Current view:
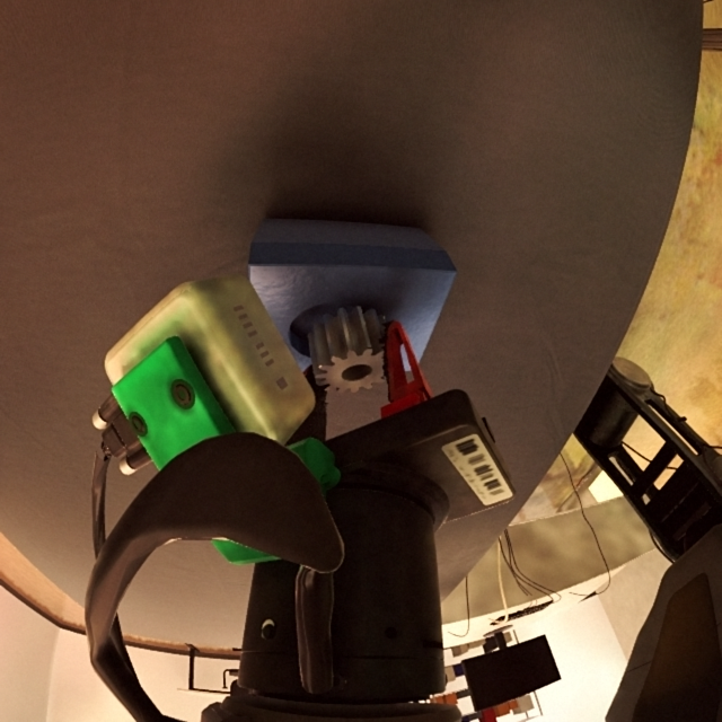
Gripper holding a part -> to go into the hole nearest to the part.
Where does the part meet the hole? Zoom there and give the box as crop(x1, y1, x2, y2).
crop(180, 190, 420, 430)
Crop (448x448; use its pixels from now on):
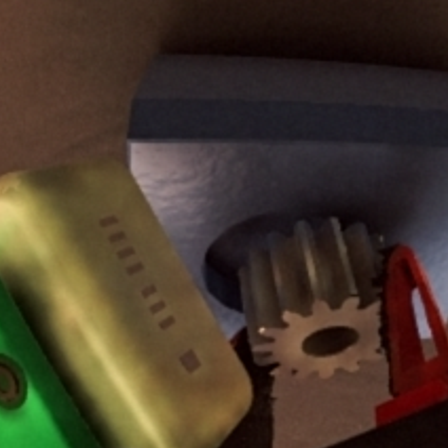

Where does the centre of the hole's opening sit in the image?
[278, 268]

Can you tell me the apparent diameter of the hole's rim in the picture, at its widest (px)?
153 px

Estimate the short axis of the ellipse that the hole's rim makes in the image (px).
104 px

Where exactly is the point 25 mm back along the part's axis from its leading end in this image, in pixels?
[330, 341]

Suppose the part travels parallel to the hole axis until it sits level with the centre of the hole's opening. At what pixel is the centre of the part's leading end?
[311, 255]

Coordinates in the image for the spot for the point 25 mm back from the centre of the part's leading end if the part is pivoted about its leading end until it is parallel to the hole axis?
[325, 335]

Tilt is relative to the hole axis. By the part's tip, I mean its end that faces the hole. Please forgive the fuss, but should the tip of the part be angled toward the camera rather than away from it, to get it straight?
No

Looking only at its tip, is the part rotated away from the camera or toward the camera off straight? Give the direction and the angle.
Toward the camera, 7.2°

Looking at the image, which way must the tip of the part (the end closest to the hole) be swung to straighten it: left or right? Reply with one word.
right

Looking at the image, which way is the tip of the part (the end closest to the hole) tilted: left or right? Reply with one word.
left

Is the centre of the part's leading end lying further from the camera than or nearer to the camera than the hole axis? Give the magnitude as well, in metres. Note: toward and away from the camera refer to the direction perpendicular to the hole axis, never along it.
nearer, 0.003 m

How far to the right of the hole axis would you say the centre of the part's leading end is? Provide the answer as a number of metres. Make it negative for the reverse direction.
0.010
